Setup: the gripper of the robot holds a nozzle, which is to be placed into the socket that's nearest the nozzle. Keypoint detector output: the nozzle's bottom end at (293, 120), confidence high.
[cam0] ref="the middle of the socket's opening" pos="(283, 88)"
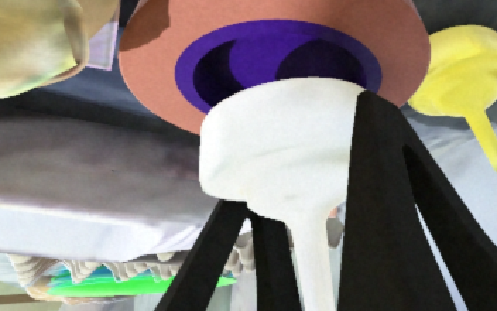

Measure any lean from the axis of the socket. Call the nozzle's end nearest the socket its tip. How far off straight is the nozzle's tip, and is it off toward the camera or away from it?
3.4°, toward the camera

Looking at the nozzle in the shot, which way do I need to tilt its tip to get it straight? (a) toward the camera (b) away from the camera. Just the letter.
b

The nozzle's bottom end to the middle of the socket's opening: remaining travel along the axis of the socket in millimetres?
10 mm

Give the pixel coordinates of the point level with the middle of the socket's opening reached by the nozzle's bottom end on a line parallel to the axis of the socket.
(292, 94)

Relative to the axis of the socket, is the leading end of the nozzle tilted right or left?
left

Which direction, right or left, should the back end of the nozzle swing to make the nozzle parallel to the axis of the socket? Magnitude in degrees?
left, 6.7°

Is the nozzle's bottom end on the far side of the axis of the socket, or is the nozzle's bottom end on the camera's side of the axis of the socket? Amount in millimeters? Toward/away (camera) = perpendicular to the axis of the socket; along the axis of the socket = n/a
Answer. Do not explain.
far side, 4 mm

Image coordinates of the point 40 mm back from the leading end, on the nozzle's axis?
(316, 280)

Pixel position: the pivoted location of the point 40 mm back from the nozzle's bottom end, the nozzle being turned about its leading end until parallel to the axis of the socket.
(297, 283)

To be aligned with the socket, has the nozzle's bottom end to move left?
yes

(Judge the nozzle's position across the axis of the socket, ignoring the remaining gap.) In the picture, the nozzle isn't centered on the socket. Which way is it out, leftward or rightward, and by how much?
Rightward, 3 mm

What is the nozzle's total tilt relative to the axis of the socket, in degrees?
7.5°
